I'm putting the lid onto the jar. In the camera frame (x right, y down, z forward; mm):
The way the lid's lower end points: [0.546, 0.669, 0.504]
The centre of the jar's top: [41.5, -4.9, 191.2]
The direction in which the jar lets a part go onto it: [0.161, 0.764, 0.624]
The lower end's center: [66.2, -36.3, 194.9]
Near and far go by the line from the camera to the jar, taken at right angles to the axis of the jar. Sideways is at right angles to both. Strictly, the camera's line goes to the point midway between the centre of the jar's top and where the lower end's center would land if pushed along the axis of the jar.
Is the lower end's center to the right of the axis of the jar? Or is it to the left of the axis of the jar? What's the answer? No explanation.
Right
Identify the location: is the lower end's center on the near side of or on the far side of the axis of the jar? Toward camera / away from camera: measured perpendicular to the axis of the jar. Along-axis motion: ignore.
Far side
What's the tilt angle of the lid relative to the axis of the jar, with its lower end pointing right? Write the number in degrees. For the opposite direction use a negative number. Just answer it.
24
